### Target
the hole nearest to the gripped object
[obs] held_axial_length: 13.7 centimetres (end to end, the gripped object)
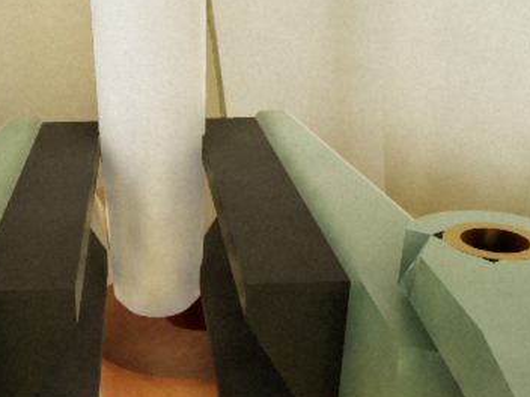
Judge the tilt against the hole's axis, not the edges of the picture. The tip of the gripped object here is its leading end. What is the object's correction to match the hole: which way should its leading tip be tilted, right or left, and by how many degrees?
Right, 9 degrees

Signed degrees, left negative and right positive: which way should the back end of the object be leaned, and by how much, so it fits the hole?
-9°

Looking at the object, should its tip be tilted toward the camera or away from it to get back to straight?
toward

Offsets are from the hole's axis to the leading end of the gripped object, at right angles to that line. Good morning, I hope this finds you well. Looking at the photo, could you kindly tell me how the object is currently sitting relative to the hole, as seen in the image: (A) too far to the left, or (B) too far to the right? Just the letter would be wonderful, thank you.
A

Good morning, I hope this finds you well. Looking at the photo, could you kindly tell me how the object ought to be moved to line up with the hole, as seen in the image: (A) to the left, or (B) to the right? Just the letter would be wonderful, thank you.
B

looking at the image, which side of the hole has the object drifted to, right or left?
left
